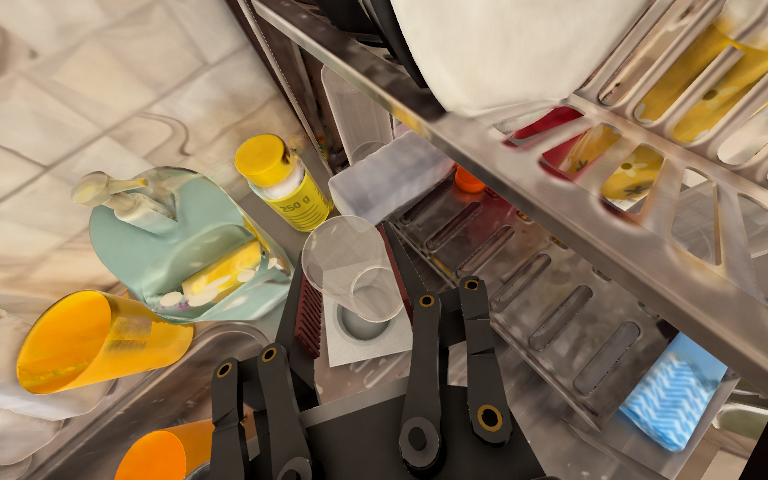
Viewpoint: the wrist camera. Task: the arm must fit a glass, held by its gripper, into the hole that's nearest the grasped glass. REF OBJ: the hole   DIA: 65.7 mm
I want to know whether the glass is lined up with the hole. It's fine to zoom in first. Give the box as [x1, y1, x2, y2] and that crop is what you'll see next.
[300, 240, 440, 380]
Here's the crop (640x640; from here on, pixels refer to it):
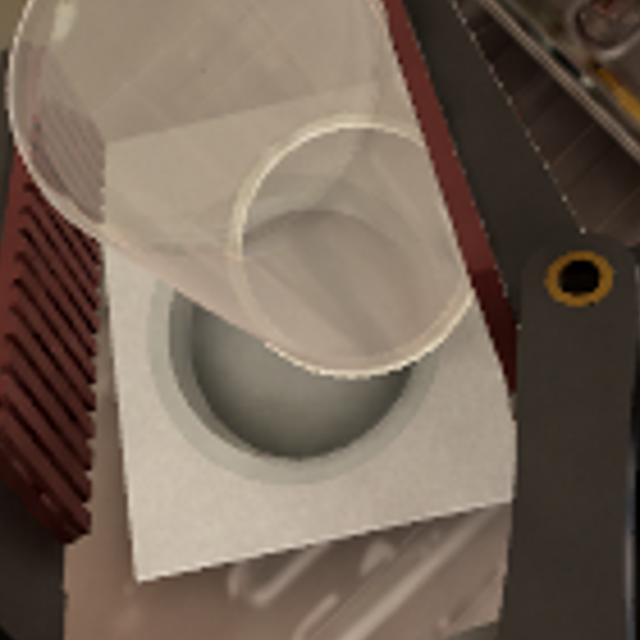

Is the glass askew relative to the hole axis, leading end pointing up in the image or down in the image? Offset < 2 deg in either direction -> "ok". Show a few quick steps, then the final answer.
Leading end at (355, 239)
50 mm back along its center line: (311, 191)
If it were straight, that would be at (316, 193)
The difference has a component of 2.6 px up in the image
At about 5.19 px/mm, that's 2.6 / 5.19 = 0.5 mm
Its tail end leans asin(0.5 / 50) = 1° that way, so its leading end points down in the image
Answer: ok

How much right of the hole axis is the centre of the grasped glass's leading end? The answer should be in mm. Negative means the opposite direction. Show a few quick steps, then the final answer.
Leading end at (355, 239), hole at (293, 321)
Gap along the axis ≈ 31.3 mm
Pushed straight in, it lands at (373, 261)
Its miss has a component of 79.0 px right
Scale that way ≈ 3.85 px/mm
Offset = 79.0 / 3.85 = 20.5 mm
Answer: +20.5

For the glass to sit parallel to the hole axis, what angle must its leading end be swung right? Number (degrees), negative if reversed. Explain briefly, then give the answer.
Leading end at (355, 239)
50 mm back along its center line: (311, 191)
If it were straight, that would be at (316, 193)
The difference has a component of 5.3 px left
At about 5.16 px/mm, that's 5.3 / 5.16 = 1.0 mm
Its tail end leans asin(1.0 / 50) = 1° that way, so its leading end points right
Answer: -1

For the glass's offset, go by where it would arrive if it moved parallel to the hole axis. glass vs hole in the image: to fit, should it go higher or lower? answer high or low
low

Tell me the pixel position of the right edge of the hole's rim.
(421, 319)

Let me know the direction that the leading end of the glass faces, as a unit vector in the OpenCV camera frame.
[0.14, 0.38, 0.91]
